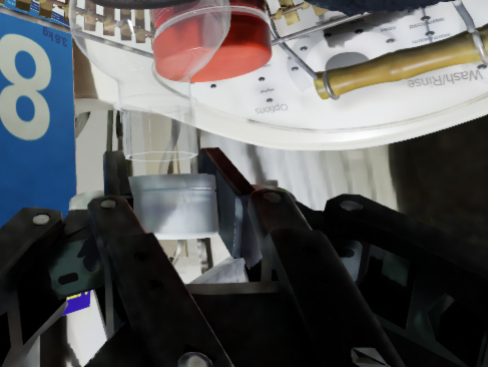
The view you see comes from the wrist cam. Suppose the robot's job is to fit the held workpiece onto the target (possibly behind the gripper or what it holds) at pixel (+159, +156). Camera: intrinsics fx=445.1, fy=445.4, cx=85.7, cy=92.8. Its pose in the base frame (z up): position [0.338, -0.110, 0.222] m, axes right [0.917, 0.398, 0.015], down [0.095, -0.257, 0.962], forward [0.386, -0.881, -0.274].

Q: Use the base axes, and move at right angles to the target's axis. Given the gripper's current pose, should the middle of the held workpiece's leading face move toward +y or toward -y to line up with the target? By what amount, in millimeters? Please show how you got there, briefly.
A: Move to the right ≈ -2.4 mm, along [0.84, 0.55, 0.00]
Move away from the viewer ≈ 3.6 mm, along [0.55, -0.84, 0.00]
y: -2.4 × 0.55 + 3.6 × -0.84 = -4.3 mm
=> -y, 4.3 mm

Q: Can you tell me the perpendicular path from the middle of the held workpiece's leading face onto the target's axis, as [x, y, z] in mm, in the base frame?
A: [0.0, -4.4, 0.0]

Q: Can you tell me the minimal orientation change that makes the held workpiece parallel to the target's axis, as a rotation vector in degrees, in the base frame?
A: [-1, -1, 0]

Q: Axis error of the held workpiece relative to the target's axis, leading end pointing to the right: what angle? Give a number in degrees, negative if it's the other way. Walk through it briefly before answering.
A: Leading end at (168, 177)
10 mm back along its center line: (170, 207)
If it were straight, that would be at (170, 207)
The difference has a component of 0.2 px to the right
At about 3.01 px/mm, that's 0.2 / 3.01 = 0.1 mm
Its back end leans asin(0.1 / 10) = 1° that way, so its leading end points to the left
=> -1
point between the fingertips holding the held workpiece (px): (160, 170)
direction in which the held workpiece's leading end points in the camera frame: [-0.02, -0.97, 0.26]
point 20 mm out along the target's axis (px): (163, 214)
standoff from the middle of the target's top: 7.6 mm
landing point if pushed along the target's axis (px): (166, 155)
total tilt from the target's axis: 1°
